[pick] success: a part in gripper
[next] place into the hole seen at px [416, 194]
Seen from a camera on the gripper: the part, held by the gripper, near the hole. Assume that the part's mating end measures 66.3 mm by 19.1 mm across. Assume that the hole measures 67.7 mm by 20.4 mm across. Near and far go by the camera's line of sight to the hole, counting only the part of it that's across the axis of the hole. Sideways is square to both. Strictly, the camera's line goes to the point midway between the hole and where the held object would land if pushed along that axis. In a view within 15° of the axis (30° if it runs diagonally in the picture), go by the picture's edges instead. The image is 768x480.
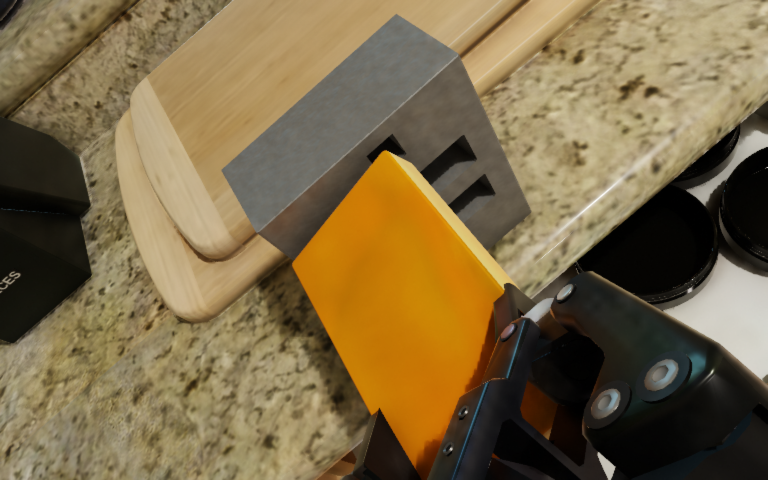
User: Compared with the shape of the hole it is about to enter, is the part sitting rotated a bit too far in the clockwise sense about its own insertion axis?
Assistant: No
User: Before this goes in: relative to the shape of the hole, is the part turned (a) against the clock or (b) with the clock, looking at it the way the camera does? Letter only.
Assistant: a
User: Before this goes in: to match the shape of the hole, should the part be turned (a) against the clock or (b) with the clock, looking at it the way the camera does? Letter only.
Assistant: b
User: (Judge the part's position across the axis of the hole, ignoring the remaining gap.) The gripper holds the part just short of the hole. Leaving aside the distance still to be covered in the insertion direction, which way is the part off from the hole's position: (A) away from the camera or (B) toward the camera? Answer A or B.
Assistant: B
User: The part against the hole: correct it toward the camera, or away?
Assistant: away
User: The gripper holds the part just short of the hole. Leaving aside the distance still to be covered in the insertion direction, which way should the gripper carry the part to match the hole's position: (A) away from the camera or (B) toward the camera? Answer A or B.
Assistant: A
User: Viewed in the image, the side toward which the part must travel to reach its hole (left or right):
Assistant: Right
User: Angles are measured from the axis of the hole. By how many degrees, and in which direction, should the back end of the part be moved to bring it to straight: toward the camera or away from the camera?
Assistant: 7°, toward the camera
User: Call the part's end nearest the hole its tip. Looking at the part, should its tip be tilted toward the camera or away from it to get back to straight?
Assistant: away
